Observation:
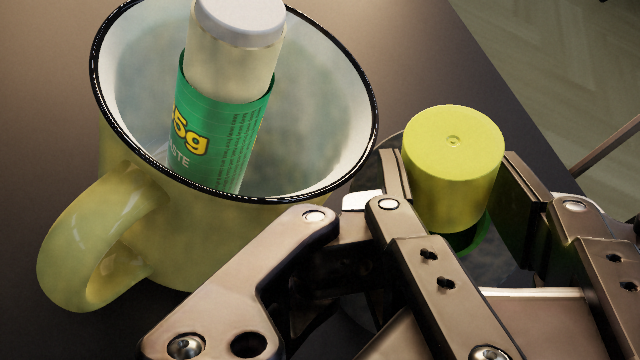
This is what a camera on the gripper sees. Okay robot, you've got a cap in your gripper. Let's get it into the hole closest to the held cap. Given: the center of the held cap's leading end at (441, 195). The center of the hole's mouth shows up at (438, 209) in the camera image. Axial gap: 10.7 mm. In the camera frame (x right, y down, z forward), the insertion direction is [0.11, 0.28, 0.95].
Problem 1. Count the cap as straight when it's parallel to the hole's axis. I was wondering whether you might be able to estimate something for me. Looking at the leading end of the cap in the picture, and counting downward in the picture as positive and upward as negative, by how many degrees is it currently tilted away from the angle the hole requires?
+20°
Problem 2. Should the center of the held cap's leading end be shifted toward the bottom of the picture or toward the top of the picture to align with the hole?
down
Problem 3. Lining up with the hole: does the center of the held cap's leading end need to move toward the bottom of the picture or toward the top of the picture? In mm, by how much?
2.3 mm down
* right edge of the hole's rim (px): (486, 207)
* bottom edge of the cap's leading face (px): (446, 233)
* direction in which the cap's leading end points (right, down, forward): [0.06, 0.58, 0.81]
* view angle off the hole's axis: 14°
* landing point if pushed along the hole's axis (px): (437, 202)
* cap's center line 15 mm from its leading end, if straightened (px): (446, 183)
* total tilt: 20°
